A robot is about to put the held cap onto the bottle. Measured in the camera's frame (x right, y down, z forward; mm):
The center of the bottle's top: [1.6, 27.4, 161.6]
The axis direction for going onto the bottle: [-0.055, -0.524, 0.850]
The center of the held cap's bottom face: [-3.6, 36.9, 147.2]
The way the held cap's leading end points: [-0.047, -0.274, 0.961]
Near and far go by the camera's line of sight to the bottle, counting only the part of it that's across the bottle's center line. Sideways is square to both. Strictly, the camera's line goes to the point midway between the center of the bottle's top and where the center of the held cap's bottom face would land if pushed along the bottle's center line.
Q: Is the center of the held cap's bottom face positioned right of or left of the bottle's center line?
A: left
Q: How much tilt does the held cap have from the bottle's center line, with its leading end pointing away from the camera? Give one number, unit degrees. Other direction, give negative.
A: +16
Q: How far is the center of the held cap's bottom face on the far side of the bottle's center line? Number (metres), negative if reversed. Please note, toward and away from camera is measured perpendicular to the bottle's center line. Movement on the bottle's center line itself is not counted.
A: +0.0002
